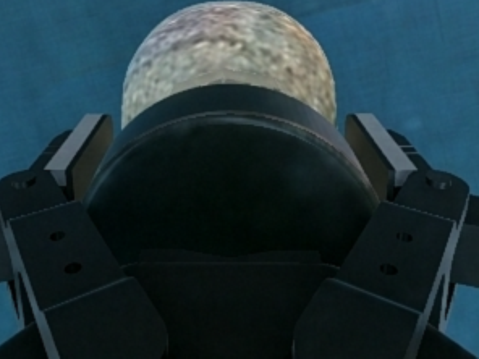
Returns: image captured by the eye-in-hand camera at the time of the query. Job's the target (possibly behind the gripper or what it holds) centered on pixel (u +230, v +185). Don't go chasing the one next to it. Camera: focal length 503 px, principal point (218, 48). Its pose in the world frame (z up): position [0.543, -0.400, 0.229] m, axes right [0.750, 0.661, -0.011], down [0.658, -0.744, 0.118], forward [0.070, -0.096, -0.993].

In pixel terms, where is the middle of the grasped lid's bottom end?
(229, 209)
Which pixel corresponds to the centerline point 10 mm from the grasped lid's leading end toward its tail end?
(229, 234)
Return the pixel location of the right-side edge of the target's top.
(338, 183)
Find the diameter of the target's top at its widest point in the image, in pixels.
215
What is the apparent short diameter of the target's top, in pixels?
205
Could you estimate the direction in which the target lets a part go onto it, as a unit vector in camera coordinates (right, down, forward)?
[0.01, -0.12, 0.99]
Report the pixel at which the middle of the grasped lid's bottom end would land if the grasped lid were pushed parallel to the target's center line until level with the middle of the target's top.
(228, 186)
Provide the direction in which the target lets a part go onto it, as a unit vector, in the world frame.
[0.00, 0.00, -1.00]
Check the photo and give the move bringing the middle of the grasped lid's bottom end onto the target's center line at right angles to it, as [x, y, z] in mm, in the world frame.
[0.1, 0.6, 0.0]
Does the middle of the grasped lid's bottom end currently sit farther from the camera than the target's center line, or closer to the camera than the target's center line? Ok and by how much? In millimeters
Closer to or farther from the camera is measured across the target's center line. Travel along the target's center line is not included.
0.3 mm farther
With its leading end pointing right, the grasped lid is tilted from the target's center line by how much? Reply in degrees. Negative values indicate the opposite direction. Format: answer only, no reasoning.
0.4
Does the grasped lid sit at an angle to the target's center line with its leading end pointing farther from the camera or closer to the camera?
Closer
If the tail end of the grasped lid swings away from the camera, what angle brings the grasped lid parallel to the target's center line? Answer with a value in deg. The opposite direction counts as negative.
-7.4
